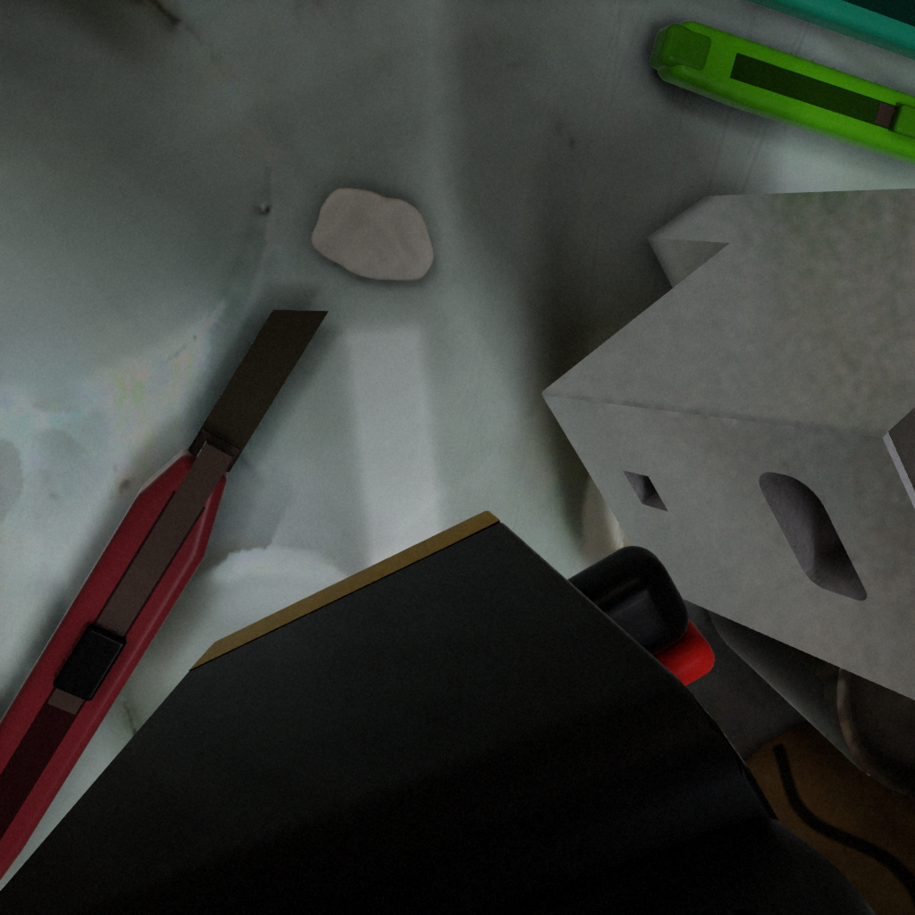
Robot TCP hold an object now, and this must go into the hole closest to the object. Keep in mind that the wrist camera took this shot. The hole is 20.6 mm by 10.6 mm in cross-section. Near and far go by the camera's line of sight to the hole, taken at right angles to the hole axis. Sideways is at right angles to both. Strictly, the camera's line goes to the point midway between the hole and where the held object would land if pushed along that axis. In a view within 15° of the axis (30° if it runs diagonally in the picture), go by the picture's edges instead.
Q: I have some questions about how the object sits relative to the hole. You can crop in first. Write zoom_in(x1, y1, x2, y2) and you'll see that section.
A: zoom_in(525, 360, 915, 750)
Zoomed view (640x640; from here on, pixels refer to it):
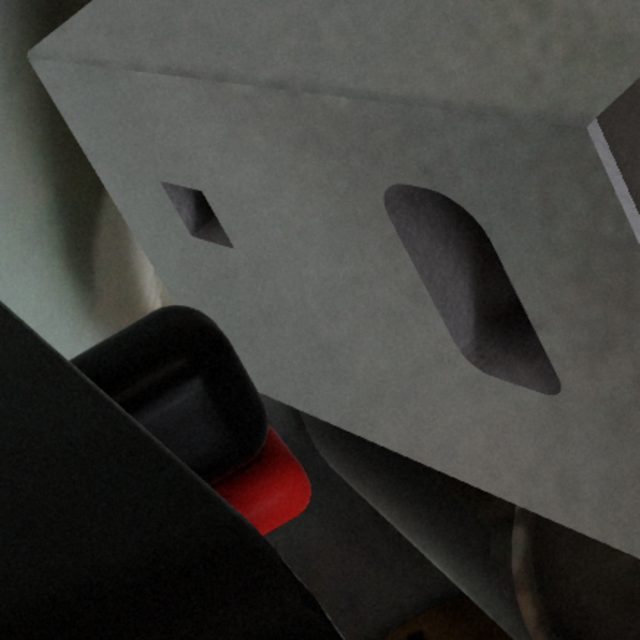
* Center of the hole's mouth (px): (468, 288)
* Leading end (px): (258, 393)
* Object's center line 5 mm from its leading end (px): (204, 424)
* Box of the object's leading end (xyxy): [200, 297, 321, 497]
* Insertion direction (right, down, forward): [0.76, -0.60, 0.24]
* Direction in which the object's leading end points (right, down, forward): [0.85, -0.52, -0.06]
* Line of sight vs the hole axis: 63°
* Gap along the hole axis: 17 mm
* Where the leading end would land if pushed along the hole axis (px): (396, 266)
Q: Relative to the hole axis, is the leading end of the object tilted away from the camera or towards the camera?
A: Towards
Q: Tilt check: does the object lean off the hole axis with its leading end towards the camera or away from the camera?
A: Towards
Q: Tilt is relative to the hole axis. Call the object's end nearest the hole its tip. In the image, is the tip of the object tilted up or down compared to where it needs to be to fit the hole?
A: down
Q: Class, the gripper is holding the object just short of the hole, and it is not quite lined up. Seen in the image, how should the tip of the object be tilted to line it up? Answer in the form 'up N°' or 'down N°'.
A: up 12°
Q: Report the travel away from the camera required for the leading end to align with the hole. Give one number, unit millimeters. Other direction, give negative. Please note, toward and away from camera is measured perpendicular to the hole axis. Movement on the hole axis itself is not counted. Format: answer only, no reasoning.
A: -6
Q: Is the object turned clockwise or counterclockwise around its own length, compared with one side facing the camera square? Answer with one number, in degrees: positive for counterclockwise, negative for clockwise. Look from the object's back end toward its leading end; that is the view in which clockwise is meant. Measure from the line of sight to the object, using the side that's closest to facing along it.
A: -36
